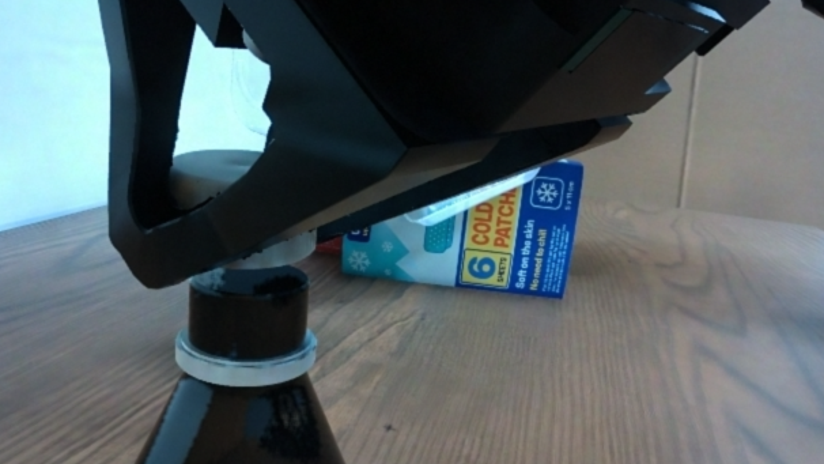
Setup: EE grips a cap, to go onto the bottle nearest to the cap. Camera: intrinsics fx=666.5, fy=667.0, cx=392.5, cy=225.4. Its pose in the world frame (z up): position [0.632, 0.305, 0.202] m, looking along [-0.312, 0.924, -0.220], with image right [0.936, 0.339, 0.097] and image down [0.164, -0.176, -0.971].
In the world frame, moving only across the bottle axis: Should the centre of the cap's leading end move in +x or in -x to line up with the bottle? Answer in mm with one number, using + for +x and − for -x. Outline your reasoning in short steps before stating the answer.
Move right ≈ 2.6 mm, along [0.85, 0.52, 0.00]
Move away from the camera ≈ 5.6 mm, along [-0.52, 0.85, 0.00]
x: 2.6 × 0.85 + 5.6 × -0.52 = -0.7 mm
Answer: -0.7
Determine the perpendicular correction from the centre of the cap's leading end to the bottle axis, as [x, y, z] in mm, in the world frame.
[-0.7, 6.2, 0.0]
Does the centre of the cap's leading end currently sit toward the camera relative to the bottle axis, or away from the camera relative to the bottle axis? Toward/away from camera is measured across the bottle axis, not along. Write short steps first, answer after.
Leading end at (239, 240), bottle at (251, 275)
Gap along the axis ≈ 9.1 mm
Pushed straight on, it lands at (237, 283)
Its miss has a component of 8.4 px toward the camera
Scale that way ≈ 1.5 px/mm
Offset = 8.4 / 1.5 = 5.6 mm
Answer: Toward
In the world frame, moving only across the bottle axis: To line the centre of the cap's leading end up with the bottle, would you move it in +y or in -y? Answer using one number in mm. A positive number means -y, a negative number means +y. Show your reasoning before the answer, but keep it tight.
Move right ≈ 2.6 mm, along [0.85, 0.52, 0.00]
Move away from the camera ≈ 5.6 mm, along [-0.52, 0.85, 0.00]
y: 2.6 × 0.52 + 5.6 × 0.85 = 6.1 mm
Answer: -6.1
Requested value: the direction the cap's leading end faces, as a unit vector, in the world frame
[-0.05, 0.08, -1.00]
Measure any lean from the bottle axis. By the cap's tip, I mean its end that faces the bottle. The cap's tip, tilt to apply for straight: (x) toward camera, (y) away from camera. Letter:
x
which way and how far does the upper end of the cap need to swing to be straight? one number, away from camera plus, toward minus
+5°
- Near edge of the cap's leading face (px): (237, 269)
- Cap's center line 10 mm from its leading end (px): (242, 192)
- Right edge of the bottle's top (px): (310, 277)
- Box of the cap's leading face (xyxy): [160, 216, 315, 269]
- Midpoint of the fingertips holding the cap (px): (207, 247)
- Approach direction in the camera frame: [-0.10, 0.97, 0.22]
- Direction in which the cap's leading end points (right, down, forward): [-0.11, 0.94, 0.31]
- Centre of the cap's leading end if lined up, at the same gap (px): (253, 234)
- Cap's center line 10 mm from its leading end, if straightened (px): (242, 191)
